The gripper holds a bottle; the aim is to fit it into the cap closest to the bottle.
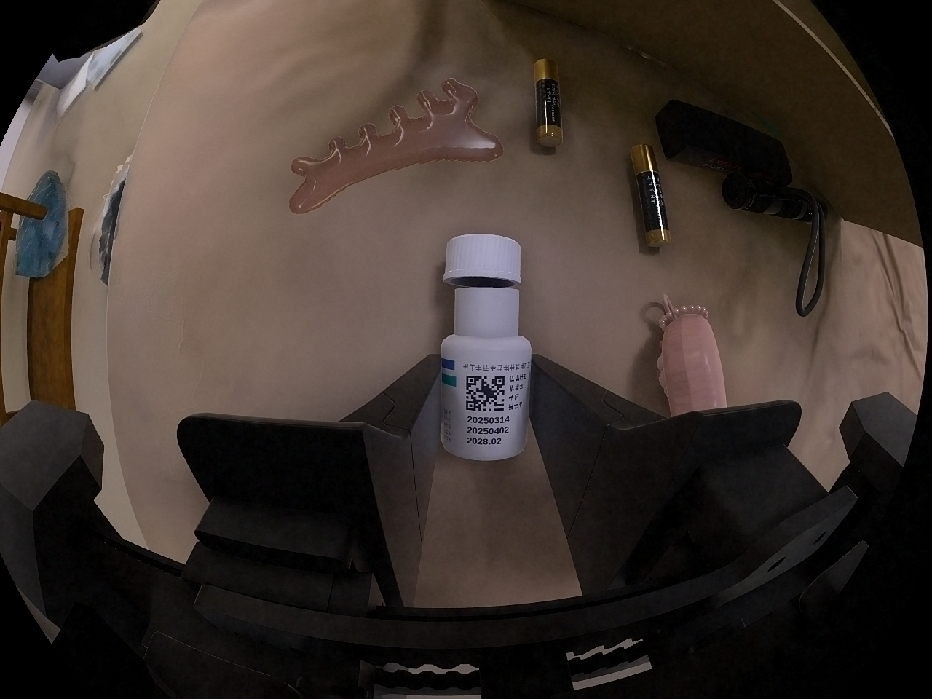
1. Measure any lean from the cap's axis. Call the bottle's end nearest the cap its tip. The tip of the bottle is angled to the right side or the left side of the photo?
It is angled to the left side.
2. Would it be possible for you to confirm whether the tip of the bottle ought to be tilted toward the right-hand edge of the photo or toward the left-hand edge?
It ought to be tilted toward the right-hand edge.
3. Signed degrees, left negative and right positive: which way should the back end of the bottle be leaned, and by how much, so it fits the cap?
-2°
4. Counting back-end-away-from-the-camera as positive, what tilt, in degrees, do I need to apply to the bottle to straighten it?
-4 degrees
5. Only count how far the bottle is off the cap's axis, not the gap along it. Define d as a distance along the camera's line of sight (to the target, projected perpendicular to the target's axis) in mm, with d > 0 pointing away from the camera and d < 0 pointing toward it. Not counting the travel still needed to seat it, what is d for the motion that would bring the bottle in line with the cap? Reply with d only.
7.7
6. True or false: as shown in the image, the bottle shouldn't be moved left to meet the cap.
False
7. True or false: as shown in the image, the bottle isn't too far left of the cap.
True
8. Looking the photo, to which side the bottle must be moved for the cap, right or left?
Left
